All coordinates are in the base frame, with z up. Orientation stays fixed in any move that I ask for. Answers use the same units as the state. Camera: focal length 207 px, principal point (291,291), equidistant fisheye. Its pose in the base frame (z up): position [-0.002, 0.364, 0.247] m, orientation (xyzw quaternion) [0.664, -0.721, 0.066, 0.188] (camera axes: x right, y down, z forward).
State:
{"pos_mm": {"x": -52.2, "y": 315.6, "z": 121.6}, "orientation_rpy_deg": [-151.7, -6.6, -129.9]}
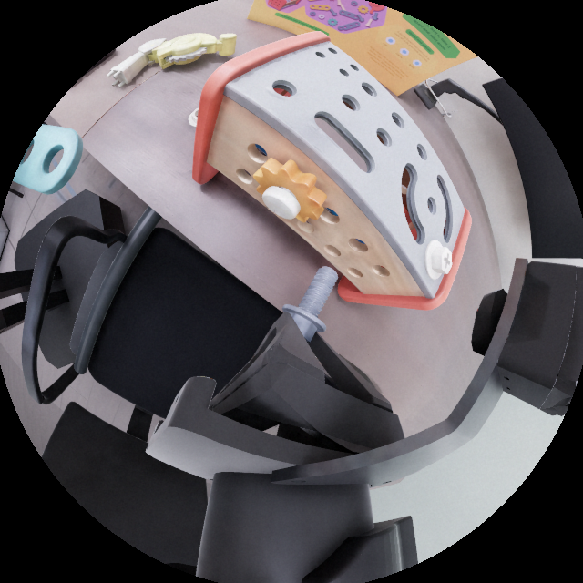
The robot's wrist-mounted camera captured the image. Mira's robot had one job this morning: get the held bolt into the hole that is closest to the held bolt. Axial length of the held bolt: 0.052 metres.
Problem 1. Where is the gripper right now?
{"x": -52.2, "y": 315.6, "z": 121.6}
